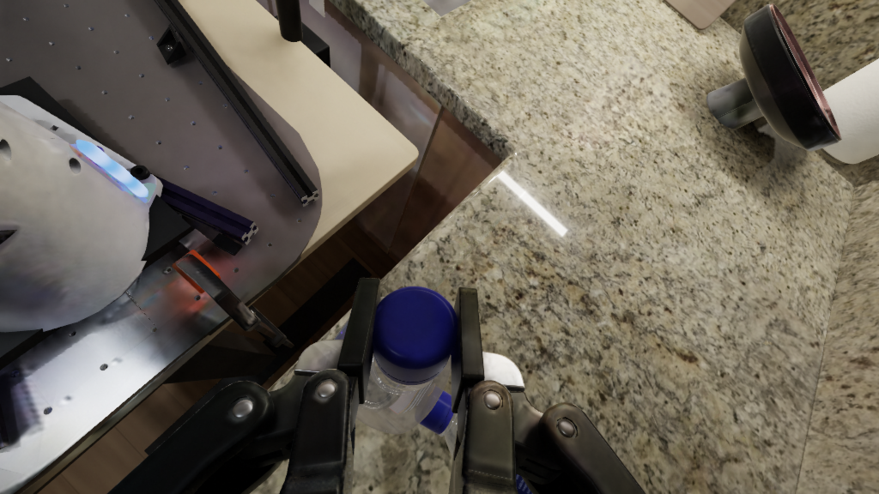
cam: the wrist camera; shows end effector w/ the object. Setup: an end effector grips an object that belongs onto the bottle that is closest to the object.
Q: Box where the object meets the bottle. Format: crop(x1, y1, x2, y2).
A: crop(330, 290, 470, 430)
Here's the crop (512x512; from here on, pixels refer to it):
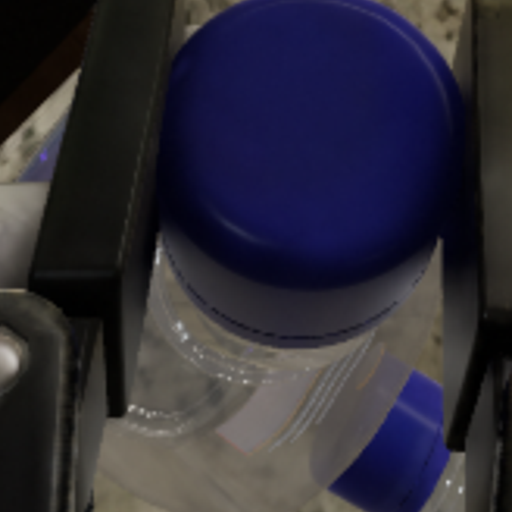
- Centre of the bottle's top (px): x=295, y=248
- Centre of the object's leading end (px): x=300, y=204
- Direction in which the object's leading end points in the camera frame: [-0.12, 0.61, 0.78]
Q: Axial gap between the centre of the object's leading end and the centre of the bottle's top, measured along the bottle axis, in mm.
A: Unclear when looking along the axis: roughly 6 to 21 mm. A side view would help.
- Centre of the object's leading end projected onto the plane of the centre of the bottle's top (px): x=287, y=208
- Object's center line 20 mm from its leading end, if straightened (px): x=340, y=189
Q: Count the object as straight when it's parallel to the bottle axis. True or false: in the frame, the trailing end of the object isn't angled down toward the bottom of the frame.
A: True
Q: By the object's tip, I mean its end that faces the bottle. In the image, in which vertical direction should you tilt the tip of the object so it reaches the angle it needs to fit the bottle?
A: Up
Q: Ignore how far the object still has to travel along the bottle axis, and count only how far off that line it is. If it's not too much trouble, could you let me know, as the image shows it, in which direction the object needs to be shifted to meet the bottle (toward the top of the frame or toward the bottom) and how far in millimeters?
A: Toward the bottom of the frame, 4 mm
